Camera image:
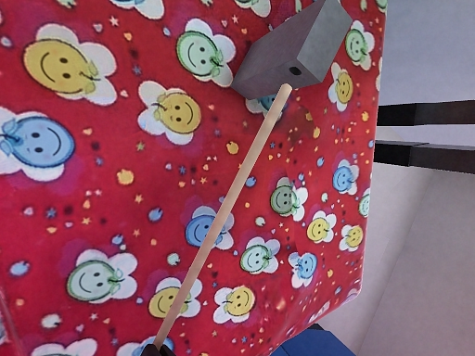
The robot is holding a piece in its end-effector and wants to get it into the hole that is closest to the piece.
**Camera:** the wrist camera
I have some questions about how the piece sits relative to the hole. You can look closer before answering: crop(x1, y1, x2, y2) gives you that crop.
crop(240, 50, 340, 150)
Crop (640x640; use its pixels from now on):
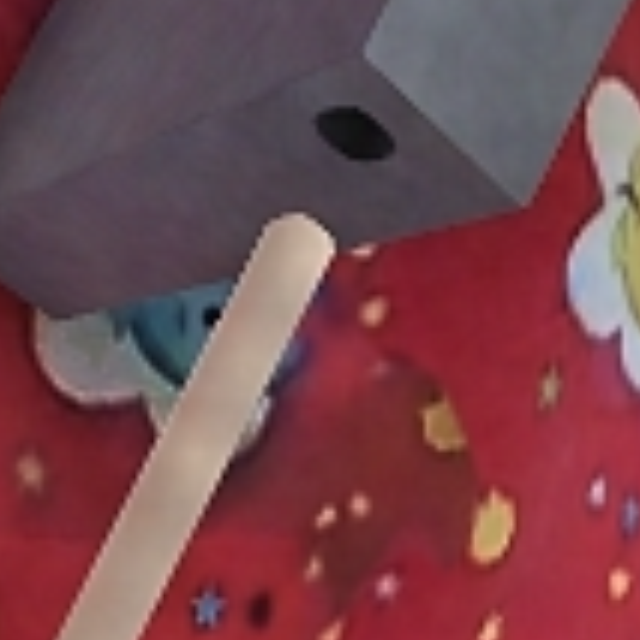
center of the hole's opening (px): [354, 135]
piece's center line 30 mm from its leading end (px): [116, 601]
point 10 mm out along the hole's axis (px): [294, 253]
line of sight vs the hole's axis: 60.5°
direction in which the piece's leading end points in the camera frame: [0.45, -0.89, 0.03]
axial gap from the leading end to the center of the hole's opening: 0.9 cm
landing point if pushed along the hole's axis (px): [362, 117]
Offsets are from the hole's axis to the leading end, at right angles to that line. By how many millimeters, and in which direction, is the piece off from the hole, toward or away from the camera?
3 mm toward the camera
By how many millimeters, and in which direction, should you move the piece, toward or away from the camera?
3 mm away from the camera
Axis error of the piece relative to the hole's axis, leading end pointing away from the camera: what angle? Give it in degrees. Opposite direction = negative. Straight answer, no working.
-0.7
